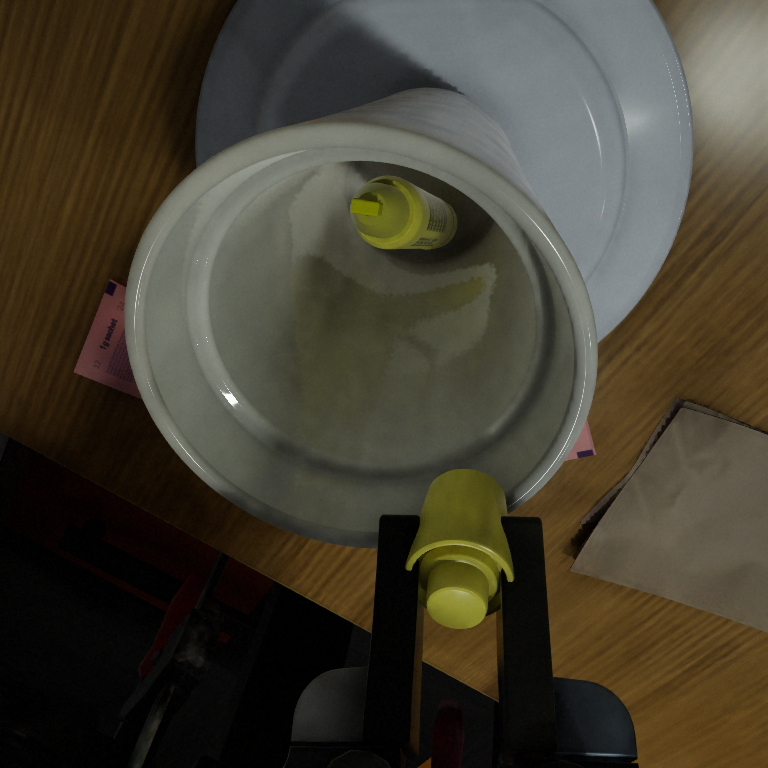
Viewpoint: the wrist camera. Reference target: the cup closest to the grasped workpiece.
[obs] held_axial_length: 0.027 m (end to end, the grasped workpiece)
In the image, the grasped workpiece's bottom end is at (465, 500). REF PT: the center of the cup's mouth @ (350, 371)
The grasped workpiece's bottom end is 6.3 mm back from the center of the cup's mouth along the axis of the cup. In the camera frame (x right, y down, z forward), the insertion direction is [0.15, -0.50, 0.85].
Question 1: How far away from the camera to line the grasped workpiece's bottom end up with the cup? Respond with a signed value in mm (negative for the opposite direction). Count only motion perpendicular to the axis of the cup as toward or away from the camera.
-19
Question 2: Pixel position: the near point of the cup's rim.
(383, 148)
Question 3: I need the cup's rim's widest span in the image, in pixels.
444
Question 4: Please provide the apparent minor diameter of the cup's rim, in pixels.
380
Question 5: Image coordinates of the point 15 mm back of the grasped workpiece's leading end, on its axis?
(461, 554)
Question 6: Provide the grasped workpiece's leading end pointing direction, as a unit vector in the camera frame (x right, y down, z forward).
[0.16, -0.50, 0.85]
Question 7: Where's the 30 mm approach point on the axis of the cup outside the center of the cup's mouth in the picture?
(311, 468)
